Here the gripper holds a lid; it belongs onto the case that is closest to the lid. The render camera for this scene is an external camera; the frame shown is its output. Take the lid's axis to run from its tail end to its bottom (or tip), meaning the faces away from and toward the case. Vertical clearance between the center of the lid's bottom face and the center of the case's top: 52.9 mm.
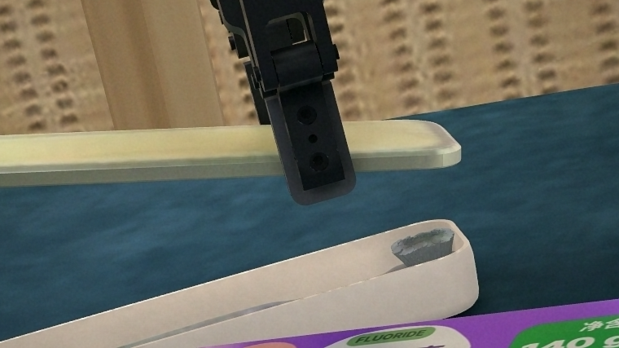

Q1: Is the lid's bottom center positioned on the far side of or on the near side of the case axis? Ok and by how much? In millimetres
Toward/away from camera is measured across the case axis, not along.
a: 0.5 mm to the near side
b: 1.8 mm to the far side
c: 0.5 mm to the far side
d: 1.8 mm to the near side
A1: d
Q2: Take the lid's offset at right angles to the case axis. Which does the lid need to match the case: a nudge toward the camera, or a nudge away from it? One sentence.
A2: It needs a nudge away from the camera.
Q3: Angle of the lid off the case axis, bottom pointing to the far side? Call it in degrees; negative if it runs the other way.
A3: -1
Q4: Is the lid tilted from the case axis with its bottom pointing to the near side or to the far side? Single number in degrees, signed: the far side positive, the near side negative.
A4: -1
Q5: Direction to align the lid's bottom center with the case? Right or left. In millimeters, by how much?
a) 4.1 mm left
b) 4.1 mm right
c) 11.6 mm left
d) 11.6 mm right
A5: a
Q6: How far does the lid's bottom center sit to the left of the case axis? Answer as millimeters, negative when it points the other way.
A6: -4.1
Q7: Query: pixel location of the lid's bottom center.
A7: x=161, y=162
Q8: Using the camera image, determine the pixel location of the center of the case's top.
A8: x=189, y=309
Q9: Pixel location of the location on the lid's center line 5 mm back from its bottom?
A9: x=161, y=148
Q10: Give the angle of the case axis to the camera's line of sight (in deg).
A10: 73
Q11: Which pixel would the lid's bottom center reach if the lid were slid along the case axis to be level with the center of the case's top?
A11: x=201, y=307
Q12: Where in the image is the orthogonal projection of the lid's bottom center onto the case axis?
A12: x=149, y=164
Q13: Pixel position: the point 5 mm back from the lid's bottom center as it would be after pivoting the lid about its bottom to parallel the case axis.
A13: x=157, y=148
